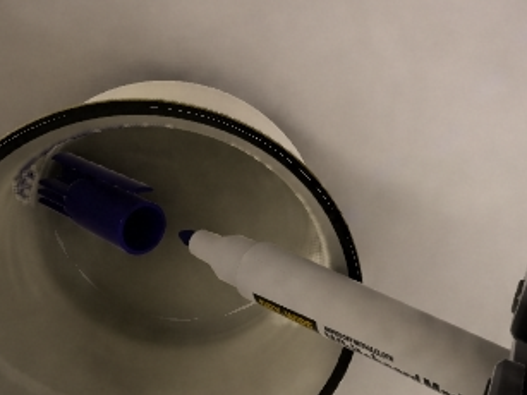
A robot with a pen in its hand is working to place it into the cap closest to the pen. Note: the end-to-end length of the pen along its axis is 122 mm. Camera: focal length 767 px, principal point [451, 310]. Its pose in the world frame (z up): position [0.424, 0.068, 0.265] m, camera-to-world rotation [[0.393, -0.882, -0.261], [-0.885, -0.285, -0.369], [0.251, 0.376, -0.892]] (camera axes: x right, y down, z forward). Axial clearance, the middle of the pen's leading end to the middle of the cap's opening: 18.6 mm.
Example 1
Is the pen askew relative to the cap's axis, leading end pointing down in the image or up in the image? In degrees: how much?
0 degrees
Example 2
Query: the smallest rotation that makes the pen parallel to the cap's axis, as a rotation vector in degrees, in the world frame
[0, 0, 0]
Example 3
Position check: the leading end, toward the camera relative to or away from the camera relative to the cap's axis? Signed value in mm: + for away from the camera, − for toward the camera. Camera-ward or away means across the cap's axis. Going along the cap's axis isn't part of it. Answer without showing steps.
-5
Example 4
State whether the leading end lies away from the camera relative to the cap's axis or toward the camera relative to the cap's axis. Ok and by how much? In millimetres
5 mm toward
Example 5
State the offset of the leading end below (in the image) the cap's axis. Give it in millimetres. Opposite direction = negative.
-3
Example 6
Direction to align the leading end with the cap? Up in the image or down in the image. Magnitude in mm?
3 mm down
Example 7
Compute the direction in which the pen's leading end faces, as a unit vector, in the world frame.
[-0.12, 0.68, -0.72]
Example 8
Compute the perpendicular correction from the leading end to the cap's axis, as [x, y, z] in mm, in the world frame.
[-4.8, -3.4, -2.5]
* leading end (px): [180, 233]
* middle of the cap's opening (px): [143, 228]
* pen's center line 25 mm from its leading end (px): [248, 265]
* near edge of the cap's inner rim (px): [125, 220]
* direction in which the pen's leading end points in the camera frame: [-0.83, -0.36, 0.42]
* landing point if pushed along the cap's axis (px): [134, 211]
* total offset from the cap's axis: 6 mm
